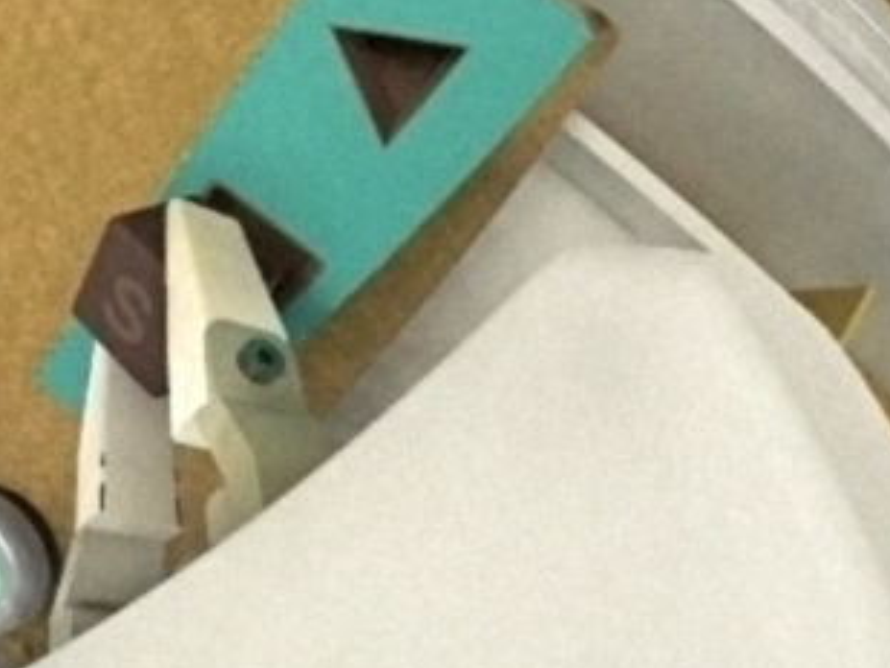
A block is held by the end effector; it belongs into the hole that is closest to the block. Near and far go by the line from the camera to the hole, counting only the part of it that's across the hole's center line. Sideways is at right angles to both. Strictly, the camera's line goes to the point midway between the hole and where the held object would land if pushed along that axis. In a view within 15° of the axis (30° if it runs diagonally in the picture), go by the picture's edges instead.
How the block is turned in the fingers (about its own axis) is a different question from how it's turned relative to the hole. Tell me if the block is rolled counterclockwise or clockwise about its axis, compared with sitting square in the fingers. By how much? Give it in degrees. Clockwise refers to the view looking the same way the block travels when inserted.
counterclockwise, 7 degrees
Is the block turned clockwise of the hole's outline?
No.
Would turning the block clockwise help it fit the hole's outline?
Yes.
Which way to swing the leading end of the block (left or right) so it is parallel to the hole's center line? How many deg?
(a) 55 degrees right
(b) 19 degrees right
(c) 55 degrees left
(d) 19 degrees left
d
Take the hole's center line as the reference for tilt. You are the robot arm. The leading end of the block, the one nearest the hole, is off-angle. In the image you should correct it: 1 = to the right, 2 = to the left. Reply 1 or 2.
2
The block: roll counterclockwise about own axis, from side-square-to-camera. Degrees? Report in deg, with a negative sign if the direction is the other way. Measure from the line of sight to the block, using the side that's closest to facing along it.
30
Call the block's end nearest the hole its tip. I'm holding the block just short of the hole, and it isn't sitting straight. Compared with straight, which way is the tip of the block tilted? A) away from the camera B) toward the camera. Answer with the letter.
A
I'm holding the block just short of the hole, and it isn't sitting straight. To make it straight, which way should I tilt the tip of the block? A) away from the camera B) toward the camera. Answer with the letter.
B
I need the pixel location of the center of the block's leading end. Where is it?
(215, 275)
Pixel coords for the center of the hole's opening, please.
(235, 264)
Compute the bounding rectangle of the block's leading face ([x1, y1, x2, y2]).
[151, 190, 288, 356]
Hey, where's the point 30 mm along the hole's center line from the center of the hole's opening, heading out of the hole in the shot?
(188, 332)
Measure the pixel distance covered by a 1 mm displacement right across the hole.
3.8
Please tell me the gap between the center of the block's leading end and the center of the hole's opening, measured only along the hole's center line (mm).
7.6 mm
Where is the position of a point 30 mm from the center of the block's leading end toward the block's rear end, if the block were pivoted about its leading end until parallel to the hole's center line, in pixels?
(163, 347)
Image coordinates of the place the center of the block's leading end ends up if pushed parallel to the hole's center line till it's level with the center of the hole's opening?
(226, 259)
